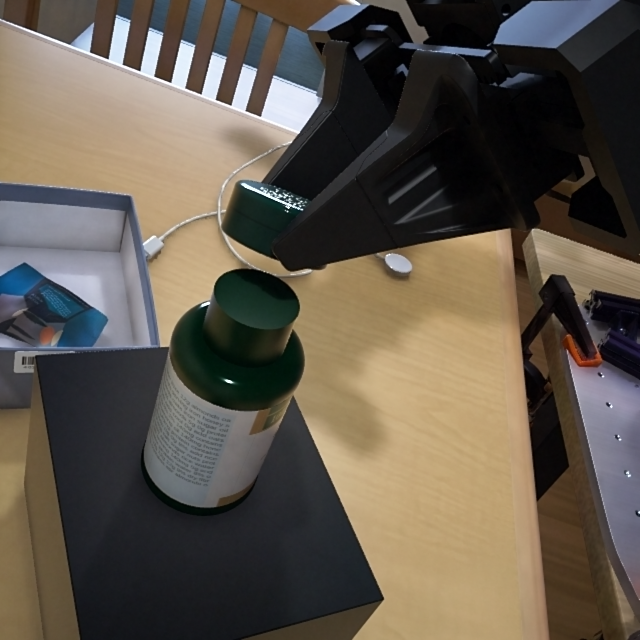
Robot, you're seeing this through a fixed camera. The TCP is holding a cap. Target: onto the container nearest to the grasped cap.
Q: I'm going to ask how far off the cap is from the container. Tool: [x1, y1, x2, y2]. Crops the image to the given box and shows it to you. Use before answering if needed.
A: [160, 170, 360, 370]
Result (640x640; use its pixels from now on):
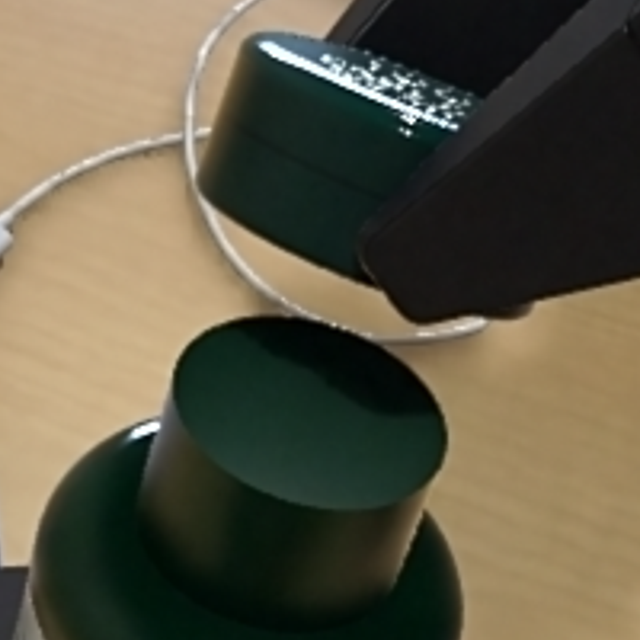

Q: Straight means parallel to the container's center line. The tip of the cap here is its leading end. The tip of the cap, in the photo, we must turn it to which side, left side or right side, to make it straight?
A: right

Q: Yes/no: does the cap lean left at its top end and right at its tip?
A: no

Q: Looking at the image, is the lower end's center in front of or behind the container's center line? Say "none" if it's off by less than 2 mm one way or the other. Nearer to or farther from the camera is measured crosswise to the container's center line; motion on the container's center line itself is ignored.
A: Behind

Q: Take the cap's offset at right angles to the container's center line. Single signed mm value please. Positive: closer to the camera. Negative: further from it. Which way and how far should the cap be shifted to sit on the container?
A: 12.1

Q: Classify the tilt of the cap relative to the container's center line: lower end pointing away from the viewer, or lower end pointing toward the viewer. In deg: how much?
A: 25° toward

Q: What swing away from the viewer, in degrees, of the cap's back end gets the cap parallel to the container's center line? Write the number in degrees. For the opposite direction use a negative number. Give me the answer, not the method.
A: -25

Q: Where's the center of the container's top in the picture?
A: (311, 408)

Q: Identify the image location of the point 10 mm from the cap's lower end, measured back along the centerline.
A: (396, 163)

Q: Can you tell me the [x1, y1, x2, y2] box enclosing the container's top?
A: [171, 314, 447, 510]

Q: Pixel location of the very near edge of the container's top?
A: (280, 499)

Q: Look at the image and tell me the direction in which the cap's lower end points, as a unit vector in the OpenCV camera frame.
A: [-0.37, 0.89, 0.25]

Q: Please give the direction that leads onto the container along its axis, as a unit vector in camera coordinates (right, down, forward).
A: [-0.31, 0.71, 0.64]

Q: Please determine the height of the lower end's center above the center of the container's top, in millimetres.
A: 13.9

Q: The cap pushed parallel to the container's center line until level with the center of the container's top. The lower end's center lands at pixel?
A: (330, 342)

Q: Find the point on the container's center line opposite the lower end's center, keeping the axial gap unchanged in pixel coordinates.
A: (345, 312)
